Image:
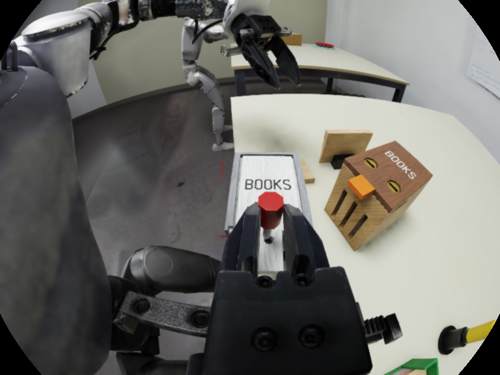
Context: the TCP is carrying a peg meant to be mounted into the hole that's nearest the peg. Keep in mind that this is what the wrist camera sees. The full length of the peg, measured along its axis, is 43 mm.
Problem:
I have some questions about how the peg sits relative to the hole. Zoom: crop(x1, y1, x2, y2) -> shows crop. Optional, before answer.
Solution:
crop(210, 190, 310, 290)
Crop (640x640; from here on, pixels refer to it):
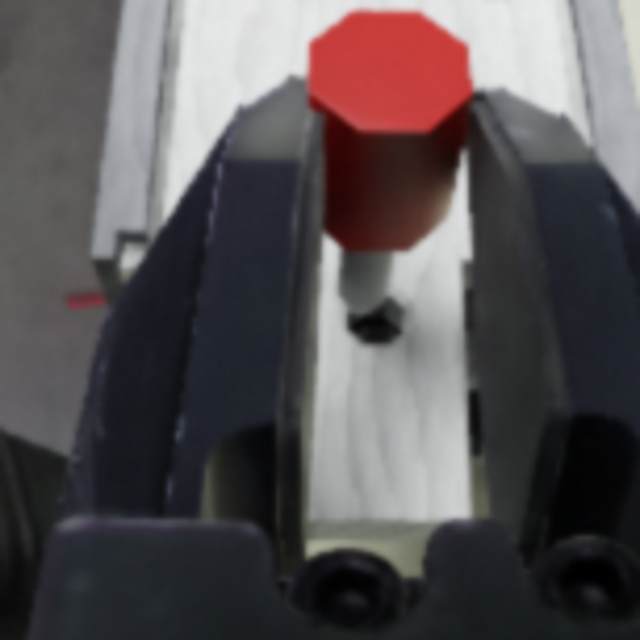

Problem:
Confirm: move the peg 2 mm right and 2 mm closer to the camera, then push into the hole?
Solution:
Not yet. That move goes the wrong way. Swing the peg's top 4 degrees closer to the camera, pivoting on its bottom. Move the peg 2 mm right and 2 mm farther from the camera. Then guide it straight in.

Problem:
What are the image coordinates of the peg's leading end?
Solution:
[360, 304]

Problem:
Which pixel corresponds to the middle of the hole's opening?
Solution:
[376, 315]

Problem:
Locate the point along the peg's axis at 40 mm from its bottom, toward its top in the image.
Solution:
[387, 88]

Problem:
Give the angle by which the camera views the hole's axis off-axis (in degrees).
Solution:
26 degrees

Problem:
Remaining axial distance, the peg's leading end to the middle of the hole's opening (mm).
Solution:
7 mm

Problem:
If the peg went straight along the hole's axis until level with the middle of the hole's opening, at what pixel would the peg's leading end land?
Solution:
[358, 330]

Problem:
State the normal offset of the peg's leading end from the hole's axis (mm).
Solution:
3 mm

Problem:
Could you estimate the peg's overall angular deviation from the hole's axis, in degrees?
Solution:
4 degrees
